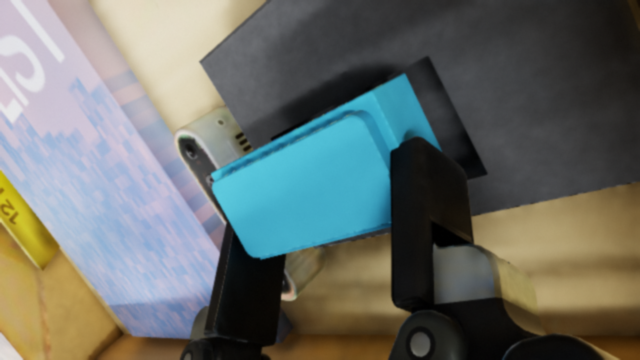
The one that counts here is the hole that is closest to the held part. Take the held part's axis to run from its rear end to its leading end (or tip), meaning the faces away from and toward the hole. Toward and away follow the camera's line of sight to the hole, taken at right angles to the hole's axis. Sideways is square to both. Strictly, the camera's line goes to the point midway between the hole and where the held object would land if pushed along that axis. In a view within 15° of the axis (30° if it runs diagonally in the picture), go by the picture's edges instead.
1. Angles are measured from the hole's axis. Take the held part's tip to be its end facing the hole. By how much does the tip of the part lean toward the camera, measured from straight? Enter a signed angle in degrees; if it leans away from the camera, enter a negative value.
-5.0°
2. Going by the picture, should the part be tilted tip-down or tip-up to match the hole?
tip-up
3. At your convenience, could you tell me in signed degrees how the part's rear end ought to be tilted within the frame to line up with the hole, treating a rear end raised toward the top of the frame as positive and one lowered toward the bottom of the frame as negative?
-3.2°
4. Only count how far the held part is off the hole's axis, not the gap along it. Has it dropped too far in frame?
No
